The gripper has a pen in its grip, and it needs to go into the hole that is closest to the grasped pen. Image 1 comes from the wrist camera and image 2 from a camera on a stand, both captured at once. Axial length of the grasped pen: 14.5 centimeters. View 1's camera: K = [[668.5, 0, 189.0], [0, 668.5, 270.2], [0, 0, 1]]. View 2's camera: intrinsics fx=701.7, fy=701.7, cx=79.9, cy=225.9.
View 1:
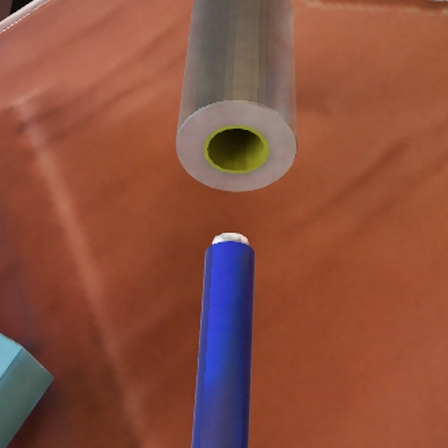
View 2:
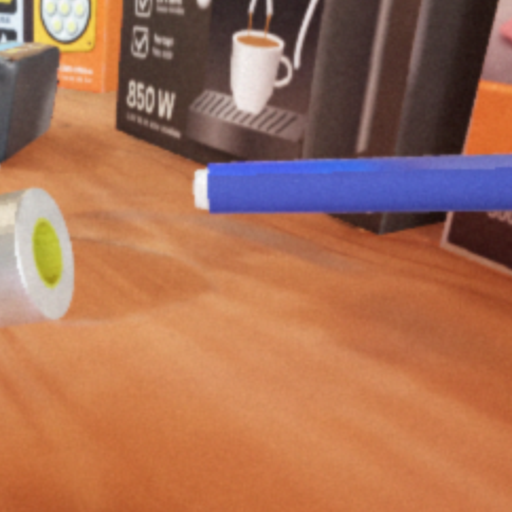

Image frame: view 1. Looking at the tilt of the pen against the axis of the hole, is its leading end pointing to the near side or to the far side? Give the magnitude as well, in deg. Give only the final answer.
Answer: 9.8 degrees to the near side

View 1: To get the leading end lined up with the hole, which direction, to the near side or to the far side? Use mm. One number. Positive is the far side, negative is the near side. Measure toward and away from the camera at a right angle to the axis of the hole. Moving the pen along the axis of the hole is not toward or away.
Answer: 7.7

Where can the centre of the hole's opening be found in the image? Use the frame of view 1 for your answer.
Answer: [235, 150]

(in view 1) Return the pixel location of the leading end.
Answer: [230, 241]

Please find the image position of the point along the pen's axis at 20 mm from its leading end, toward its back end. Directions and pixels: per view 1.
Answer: [225, 339]

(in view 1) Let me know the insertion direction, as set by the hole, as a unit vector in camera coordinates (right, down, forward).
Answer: [0.07, -0.80, 0.59]

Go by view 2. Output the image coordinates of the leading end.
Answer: [196, 189]

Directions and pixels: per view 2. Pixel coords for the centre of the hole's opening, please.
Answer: [47, 253]

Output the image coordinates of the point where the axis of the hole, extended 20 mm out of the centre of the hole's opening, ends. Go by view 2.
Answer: [139, 237]

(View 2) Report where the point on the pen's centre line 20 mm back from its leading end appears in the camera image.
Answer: [308, 186]

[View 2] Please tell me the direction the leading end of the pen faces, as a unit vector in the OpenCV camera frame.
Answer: [-0.95, 0.00, 0.31]

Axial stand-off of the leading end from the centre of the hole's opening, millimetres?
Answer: 33.2 mm

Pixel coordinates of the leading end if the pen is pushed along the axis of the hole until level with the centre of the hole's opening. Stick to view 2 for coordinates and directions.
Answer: [37, 219]

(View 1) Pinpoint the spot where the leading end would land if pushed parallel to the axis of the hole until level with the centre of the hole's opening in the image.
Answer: [236, 124]

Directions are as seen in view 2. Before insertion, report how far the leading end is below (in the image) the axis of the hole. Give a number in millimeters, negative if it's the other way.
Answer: -7.3

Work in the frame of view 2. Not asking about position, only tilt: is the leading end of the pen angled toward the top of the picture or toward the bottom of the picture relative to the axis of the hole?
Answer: up

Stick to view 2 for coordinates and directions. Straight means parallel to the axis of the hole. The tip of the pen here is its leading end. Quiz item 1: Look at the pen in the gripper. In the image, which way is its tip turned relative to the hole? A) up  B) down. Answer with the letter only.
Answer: A
